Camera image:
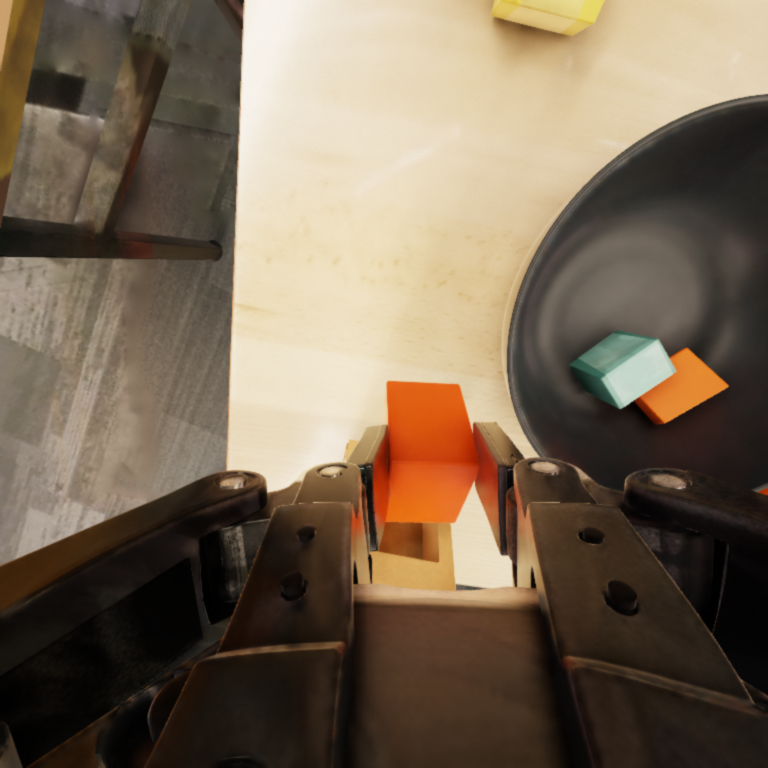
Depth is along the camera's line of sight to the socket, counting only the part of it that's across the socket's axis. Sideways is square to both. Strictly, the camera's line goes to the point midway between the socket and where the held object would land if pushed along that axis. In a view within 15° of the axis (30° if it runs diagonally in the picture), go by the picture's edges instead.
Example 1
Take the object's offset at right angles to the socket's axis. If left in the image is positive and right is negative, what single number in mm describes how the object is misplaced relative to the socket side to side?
+3.5 mm
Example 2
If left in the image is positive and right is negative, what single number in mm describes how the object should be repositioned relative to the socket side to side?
-3.5 mm
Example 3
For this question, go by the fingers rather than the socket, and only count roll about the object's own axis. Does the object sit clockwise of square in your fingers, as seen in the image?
No
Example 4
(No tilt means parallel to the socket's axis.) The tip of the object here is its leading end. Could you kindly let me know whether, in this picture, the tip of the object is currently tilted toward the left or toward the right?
The tip is tilted toward the right.
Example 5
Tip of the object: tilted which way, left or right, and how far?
7° to the right
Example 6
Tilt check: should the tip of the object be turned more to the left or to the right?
left
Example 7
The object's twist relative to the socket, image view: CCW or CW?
CCW
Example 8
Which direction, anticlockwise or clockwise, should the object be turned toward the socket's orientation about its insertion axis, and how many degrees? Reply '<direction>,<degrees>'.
clockwise,6
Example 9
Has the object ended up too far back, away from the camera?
No
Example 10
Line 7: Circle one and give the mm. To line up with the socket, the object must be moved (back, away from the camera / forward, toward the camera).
Back, away from the camera, 2.3 mm
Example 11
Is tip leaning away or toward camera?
away
